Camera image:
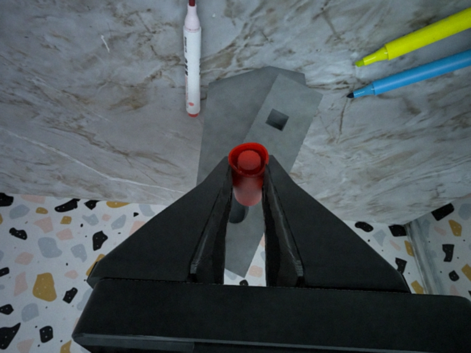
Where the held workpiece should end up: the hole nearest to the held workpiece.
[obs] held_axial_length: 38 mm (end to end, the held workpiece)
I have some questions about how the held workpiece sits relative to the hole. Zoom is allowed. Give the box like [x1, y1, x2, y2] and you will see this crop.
[210, 150, 310, 250]
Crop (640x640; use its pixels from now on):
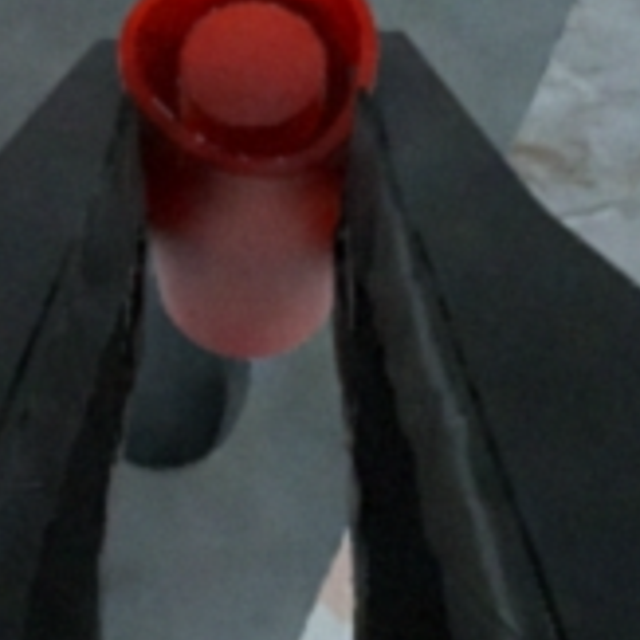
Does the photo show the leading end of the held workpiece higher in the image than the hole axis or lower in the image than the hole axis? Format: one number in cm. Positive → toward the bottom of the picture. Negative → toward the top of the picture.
-0.15
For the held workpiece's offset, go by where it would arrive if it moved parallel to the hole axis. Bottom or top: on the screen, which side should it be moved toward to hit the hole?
bottom
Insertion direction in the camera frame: [-0.13, 0.30, 0.95]
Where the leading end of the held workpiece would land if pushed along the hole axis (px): (185, 356)
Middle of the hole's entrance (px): (156, 369)
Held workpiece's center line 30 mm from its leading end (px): (251, 109)
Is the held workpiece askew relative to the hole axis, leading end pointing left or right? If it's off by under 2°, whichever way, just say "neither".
Right
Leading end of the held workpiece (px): (248, 274)
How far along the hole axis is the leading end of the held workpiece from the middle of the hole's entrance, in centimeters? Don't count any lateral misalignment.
Can't tell exactly when looking along the axis: roughly 2.70 to 4.60 cm. A side view would settle it.
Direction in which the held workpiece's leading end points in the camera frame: [0.04, 0.44, 0.90]
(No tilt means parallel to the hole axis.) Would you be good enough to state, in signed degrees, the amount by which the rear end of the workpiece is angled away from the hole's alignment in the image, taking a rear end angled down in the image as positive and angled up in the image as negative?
-9°
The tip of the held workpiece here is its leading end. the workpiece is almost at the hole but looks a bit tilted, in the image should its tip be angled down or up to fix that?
its tip should be angled up.
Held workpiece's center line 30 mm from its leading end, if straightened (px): (326, 171)
